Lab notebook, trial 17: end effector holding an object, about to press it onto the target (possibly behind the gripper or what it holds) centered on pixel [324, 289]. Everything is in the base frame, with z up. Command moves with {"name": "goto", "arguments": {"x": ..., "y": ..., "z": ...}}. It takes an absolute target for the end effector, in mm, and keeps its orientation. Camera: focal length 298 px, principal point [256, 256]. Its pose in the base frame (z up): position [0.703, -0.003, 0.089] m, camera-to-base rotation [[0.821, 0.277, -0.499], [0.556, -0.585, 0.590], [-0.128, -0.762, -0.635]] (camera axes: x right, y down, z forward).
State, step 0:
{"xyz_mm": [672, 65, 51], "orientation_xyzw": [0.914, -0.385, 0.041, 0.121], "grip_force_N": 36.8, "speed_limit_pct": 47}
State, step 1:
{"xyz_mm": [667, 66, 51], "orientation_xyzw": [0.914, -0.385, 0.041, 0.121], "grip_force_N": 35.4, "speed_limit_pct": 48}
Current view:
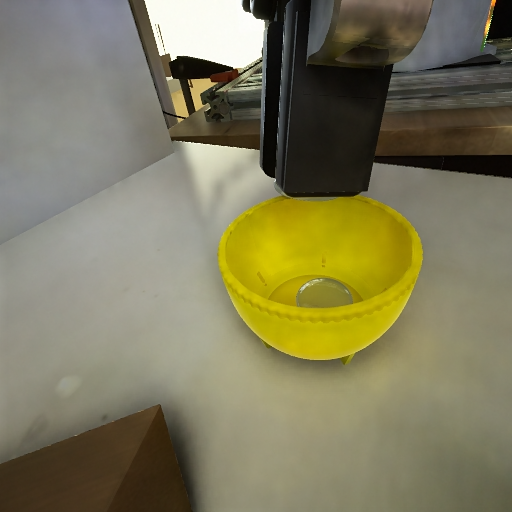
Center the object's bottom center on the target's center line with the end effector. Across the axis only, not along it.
{"name": "goto", "arguments": {"x": 673, "y": 65, "z": 51}}
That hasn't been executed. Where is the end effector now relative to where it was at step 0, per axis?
[-5, 1, 0]
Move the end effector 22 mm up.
{"name": "goto", "arguments": {"x": 667, "y": 66, "z": 73}}
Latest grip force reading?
35.4 N
